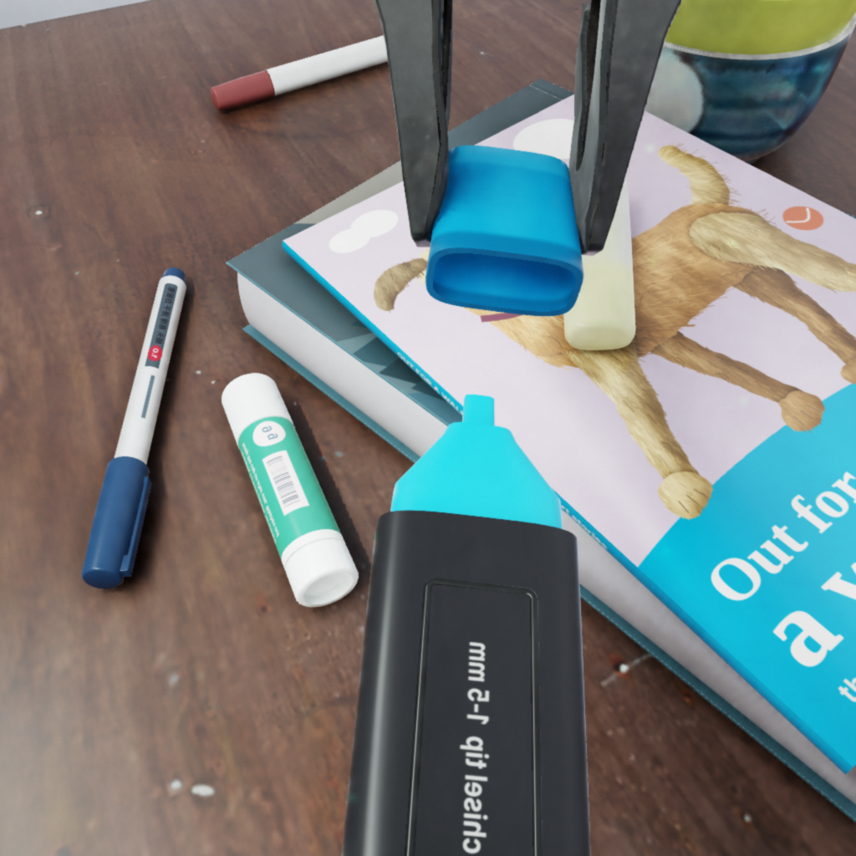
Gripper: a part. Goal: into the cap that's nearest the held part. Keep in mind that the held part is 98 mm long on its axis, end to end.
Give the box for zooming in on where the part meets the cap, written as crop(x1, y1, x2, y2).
crop(220, 220, 700, 700)
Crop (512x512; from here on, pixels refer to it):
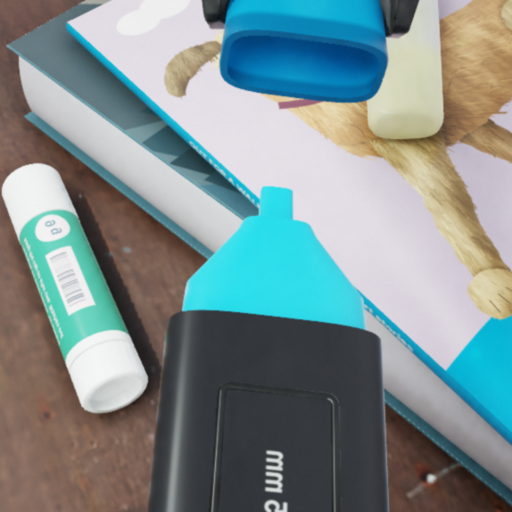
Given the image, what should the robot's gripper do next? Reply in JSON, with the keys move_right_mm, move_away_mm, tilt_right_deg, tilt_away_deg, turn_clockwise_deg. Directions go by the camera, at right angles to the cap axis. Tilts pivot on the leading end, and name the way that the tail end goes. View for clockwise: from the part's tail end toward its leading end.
{"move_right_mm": 3.4, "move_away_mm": -0.5, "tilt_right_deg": 0, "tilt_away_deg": -2, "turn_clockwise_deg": 0}
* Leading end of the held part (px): (276, 187)
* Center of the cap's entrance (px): (302, 67)
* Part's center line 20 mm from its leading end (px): (272, 306)
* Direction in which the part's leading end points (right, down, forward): [0.06, -0.80, 0.59]
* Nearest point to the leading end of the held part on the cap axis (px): (300, 185)
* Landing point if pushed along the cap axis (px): (281, 69)
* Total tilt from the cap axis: 2°
